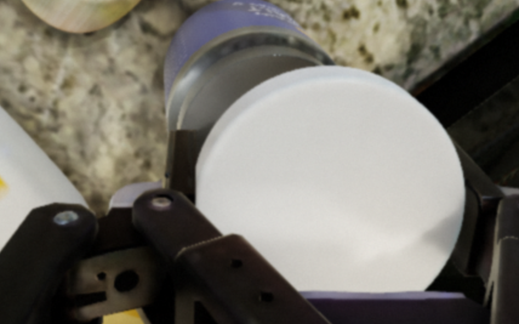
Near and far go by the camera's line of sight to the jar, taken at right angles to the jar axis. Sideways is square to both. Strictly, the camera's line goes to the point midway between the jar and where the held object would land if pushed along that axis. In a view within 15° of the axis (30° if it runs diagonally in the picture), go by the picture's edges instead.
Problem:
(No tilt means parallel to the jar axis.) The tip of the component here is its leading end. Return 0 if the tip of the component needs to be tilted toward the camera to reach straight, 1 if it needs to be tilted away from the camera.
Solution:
0
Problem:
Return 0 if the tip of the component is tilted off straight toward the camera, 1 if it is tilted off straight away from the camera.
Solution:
1
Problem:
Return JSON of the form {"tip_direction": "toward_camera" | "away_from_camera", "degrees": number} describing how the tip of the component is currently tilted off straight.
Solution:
{"tip_direction": "away_from_camera", "degrees": 7}
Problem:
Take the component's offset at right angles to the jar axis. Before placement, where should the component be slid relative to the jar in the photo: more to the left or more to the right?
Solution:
It should be slid more to the left.
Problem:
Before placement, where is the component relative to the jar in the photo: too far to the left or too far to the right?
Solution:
It's too far to the right.
